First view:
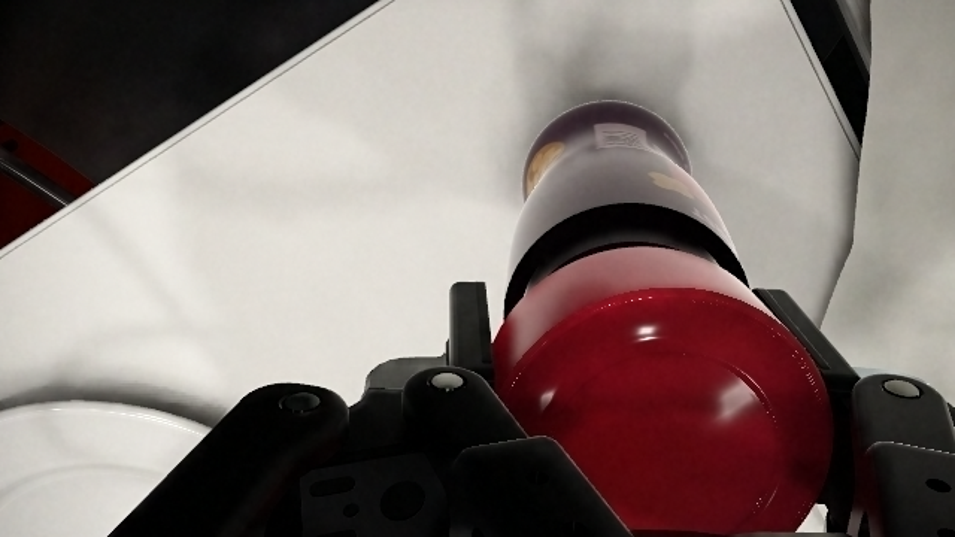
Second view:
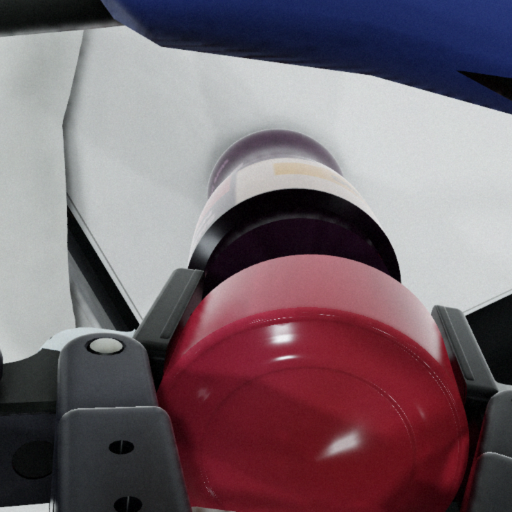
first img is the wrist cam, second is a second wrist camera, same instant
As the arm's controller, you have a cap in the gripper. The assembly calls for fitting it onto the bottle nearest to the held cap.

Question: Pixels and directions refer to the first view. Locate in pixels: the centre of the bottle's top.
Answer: [630, 345]
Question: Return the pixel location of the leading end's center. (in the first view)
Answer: [633, 391]
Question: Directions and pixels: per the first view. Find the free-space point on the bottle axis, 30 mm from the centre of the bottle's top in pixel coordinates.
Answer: [643, 432]
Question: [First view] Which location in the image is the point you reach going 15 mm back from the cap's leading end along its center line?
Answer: [651, 434]
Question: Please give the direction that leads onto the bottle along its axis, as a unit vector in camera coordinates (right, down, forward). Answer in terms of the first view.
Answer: [0.08, -0.38, 0.92]
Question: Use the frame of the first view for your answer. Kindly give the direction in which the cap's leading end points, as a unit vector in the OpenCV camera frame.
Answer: [-0.02, -0.30, 0.95]
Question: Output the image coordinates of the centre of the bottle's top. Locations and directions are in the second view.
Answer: [298, 314]
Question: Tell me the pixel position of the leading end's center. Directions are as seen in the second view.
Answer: [312, 379]
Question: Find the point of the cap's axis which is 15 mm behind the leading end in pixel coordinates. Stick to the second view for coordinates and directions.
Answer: [309, 430]
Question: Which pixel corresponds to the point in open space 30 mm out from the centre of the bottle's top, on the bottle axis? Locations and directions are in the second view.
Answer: [311, 383]
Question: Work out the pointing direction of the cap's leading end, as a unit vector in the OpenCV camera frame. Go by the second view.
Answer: [-0.02, -0.35, 0.93]
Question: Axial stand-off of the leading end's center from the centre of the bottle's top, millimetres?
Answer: 23 mm
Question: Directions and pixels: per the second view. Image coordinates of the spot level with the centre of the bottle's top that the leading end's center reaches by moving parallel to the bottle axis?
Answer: [302, 328]
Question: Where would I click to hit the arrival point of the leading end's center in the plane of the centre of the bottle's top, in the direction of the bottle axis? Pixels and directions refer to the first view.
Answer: [624, 330]
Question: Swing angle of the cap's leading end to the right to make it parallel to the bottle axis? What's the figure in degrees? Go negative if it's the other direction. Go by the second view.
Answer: -7
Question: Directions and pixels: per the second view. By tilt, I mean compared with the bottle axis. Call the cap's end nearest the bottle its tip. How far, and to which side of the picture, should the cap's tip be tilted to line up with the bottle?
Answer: 7° to the left
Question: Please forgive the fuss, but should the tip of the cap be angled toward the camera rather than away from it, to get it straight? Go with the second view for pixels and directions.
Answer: No
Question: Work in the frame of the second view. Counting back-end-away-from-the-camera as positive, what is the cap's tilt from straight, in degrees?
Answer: 3 degrees
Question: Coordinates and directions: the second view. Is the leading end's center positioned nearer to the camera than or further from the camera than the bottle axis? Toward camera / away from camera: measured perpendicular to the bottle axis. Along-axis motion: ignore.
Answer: Further
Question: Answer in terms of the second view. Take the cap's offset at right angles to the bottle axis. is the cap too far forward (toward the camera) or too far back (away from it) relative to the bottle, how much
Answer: too far back, 3 mm
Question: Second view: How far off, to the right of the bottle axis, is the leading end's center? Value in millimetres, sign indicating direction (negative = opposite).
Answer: 0
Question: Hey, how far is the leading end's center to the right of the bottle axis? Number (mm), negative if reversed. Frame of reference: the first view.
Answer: -1
